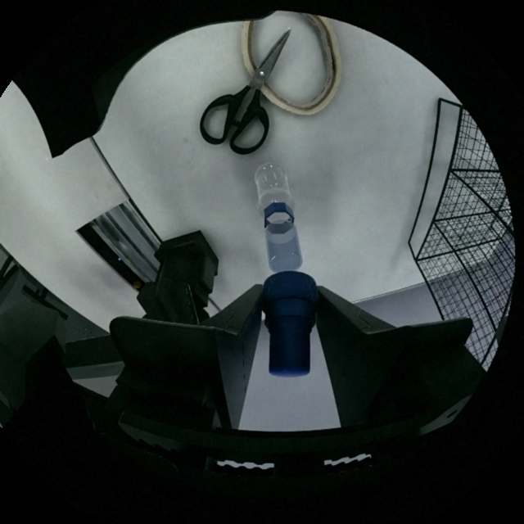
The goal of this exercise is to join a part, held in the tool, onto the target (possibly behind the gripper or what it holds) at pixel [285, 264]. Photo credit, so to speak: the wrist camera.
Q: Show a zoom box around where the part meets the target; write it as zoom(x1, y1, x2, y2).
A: zoom(170, 210, 370, 410)
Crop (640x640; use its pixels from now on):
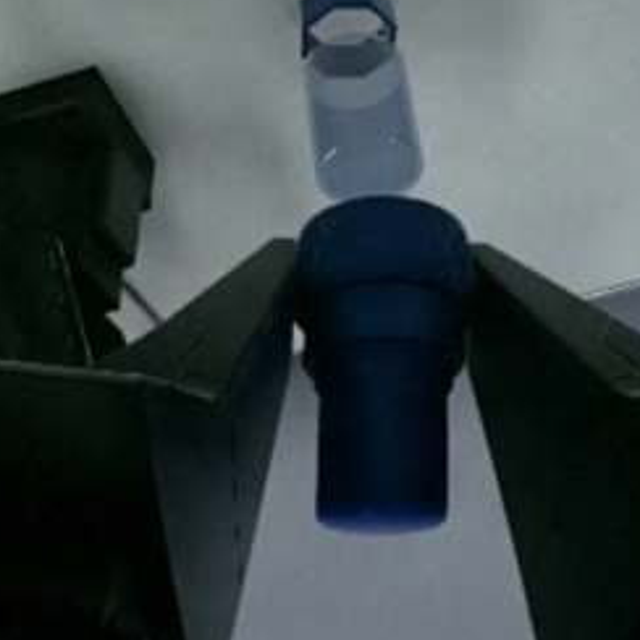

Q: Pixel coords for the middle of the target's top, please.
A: (370, 174)

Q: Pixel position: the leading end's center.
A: (382, 246)

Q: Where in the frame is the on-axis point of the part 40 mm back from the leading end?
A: (382, 489)

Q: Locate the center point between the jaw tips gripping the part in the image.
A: (365, 269)

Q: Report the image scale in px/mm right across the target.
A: 5.4

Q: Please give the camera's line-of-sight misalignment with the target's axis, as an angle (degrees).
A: 50°

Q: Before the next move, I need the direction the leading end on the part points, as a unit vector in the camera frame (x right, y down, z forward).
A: [0.07, -0.76, 0.65]

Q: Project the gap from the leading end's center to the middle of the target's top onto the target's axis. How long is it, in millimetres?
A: 19.3 mm

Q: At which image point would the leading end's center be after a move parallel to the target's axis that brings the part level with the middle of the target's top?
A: (369, 158)

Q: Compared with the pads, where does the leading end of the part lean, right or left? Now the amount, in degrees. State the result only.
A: Right, 1°

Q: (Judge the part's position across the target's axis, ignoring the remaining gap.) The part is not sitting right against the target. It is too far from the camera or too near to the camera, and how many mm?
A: Too near to the camera, by 4.4 mm.

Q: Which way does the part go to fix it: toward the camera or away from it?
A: Away from the camera, 4.4 mm.

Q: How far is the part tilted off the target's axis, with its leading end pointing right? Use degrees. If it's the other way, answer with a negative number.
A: 6
